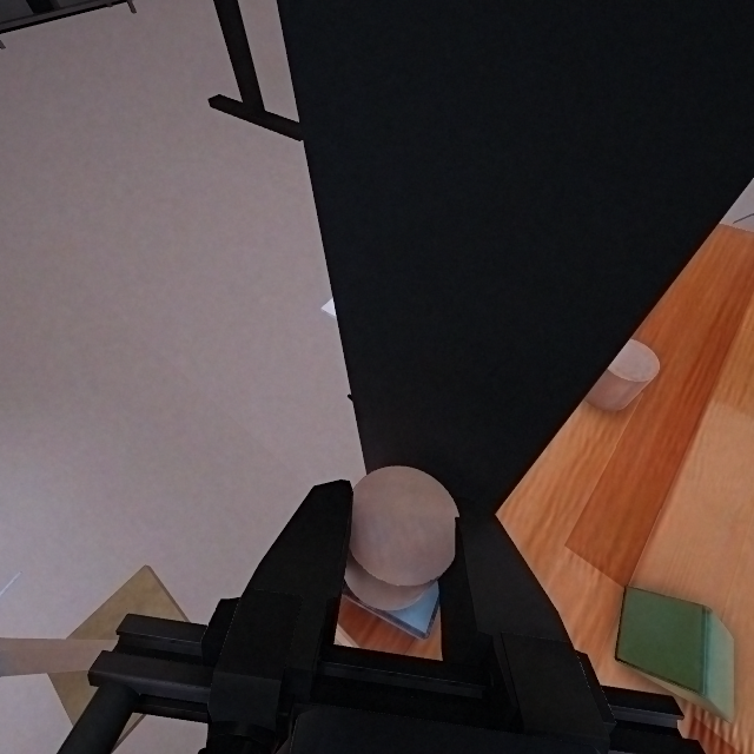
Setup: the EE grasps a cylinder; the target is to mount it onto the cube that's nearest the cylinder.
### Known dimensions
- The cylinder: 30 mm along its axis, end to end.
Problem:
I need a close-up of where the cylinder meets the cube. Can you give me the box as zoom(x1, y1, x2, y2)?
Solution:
zoom(230, 430, 450, 650)
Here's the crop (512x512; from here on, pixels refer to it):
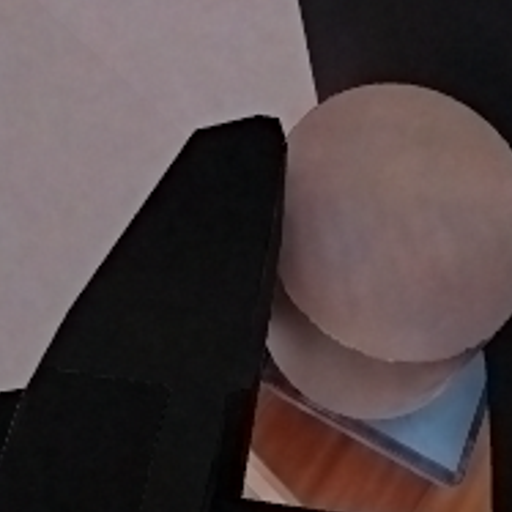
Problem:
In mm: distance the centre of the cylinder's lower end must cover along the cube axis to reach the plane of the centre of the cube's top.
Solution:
Hard to tell from nearly end-on: probably 1 to 16 mm. A look from the side would settle it.
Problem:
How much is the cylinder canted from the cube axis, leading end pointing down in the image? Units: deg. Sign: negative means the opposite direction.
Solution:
6
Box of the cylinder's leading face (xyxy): [256, 180, 477, 420]
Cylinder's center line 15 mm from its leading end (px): (383, 253)
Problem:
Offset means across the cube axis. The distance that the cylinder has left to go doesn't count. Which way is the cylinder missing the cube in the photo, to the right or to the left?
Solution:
It's missing it to the left.
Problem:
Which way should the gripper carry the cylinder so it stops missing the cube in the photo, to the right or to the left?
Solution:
It should carry it to the right.
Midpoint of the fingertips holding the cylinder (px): (389, 207)
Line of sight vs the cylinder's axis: 17°
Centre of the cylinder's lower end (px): (368, 290)
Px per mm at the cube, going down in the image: 7.9
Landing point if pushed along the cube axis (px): (369, 304)
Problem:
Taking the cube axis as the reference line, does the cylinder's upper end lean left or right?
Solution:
Right
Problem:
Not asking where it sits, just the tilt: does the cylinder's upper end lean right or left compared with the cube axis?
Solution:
Right
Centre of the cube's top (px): (397, 316)
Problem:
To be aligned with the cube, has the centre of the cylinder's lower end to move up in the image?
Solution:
No
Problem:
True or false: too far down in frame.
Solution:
False
